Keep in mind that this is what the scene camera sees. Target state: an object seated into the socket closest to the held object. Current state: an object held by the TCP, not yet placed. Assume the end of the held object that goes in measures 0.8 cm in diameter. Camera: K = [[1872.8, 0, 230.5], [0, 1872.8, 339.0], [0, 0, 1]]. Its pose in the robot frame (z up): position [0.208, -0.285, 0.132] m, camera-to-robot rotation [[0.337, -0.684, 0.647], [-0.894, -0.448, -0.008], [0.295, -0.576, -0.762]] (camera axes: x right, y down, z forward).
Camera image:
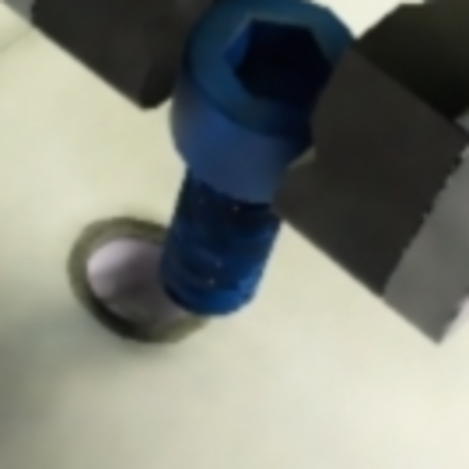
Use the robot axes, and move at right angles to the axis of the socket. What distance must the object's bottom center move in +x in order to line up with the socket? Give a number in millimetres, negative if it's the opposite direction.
1.8
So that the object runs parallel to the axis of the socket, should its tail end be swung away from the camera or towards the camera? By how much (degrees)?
9° away
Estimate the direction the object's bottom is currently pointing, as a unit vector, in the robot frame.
[0.16, -0.06, -0.99]
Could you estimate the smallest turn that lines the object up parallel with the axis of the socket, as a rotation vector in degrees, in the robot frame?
[4, 9, 0]
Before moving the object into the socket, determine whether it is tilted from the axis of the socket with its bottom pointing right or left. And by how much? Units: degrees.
4° right
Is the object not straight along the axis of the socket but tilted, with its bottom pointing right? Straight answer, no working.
yes
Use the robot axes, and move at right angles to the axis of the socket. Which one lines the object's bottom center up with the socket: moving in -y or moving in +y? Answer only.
+y
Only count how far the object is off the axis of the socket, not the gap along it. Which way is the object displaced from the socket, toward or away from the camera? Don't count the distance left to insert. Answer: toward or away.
toward
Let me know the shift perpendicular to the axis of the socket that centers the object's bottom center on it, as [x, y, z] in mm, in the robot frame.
[1.8, 4.8, 0.0]
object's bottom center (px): (207, 277)
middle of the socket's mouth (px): (143, 278)
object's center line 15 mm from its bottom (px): (242, 171)
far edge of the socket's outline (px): (161, 240)
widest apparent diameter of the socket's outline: 114 px
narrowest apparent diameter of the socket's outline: 85 px
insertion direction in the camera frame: [-0.30, 0.58, 0.76]
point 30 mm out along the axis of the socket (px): (254, 21)
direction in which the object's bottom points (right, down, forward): [-0.18, 0.49, 0.85]
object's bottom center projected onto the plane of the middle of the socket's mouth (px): (187, 319)
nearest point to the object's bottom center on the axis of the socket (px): (161, 235)
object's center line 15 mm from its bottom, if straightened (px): (266, 154)
